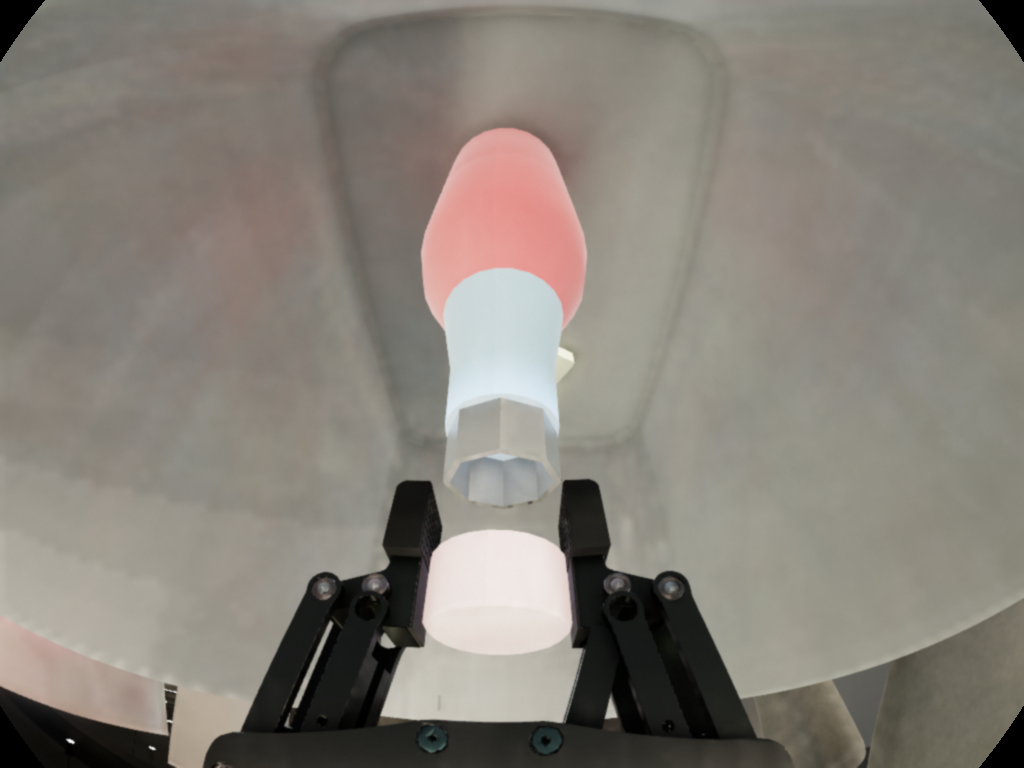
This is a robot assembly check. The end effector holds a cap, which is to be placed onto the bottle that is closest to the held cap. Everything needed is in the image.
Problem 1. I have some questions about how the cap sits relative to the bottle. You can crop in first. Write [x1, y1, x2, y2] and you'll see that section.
[290, 340, 610, 660]
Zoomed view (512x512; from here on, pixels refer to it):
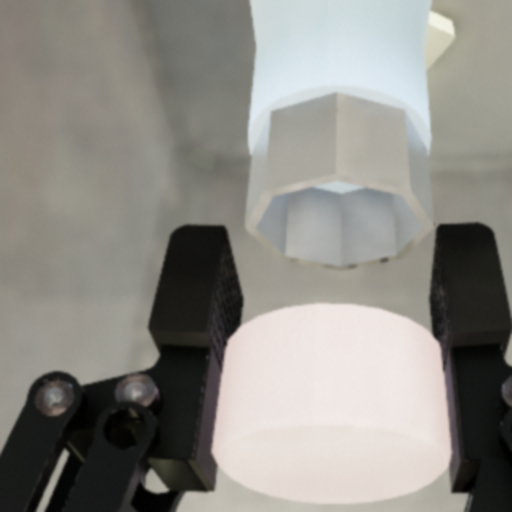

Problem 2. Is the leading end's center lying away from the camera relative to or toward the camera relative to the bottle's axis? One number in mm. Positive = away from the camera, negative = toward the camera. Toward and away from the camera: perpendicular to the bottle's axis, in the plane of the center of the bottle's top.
14.4

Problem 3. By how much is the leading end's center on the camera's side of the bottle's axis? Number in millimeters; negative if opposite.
-14.4

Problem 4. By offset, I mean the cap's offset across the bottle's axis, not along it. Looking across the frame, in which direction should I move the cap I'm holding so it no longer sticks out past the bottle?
To the right.

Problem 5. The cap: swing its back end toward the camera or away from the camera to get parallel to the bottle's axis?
away

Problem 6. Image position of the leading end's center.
(333, 364)

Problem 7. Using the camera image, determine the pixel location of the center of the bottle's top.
(339, 228)

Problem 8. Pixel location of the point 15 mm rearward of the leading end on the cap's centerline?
(332, 463)

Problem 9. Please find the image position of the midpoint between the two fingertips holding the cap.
(333, 285)

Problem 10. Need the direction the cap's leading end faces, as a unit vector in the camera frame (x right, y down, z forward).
[0.00, -0.56, 0.83]

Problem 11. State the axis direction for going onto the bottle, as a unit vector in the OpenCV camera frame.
[-0.01, -0.72, 0.69]

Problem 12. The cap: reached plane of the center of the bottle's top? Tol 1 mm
no

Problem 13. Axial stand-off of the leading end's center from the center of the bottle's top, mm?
13.9 mm

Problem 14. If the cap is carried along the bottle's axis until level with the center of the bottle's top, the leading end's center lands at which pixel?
(334, 276)

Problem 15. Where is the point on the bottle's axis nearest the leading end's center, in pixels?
(338, 326)
